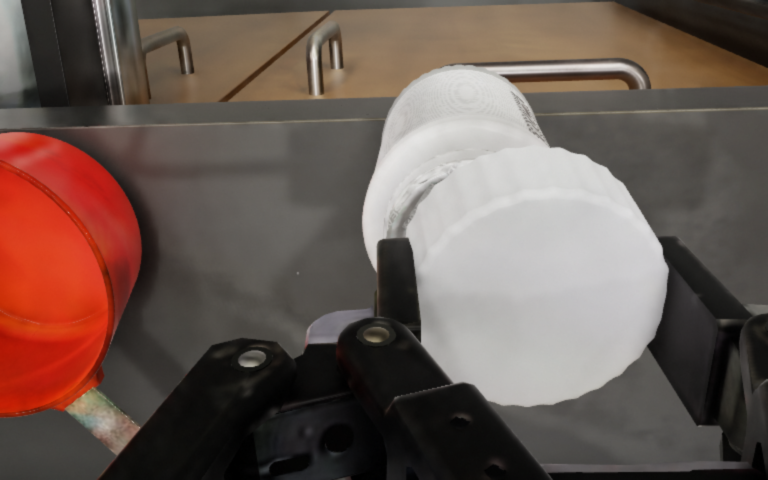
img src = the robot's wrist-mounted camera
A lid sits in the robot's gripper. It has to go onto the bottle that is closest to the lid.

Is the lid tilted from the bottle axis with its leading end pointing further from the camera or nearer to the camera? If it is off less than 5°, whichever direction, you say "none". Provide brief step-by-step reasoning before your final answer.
If it were straight, the lid would be seen about 23° from end-on
It's seen about 33° from end-on
Its back end leans 33 - 23 = 10° further from the camera, so its leading end points nearer to the camera
So: Nearer
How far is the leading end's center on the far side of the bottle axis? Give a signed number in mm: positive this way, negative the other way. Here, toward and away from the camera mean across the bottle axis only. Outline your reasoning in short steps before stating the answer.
Leading end at [521, 257], bottle at [471, 247]
Gap along the axis ≈ 12.5 mm
Pushed straight on, it lands at [515, 236]
Its miss has a component of 3.0 px nearer to the camera
Scale that way ≈ 4.09 px/mm
Offset = 3.0 / 4.09 = 0.7 mm
So: -0.7
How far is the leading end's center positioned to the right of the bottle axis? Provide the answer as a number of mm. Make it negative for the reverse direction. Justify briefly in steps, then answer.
Leading end at [521, 257], bottle at [471, 247]
Gap along the axis ≈ 12.5 mm
Pushed straight on, it lands at [515, 236]
Its miss has a component of 45.1 px to the right
Scale that way ≈ 4.44 px/mm
Offset = 45.1 / 4.44 = 10.2 mm
So: 10.2
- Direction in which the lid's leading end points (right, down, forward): [-0.04, -0.49, 0.87]
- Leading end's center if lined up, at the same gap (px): [474, 269]
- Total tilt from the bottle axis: 10°
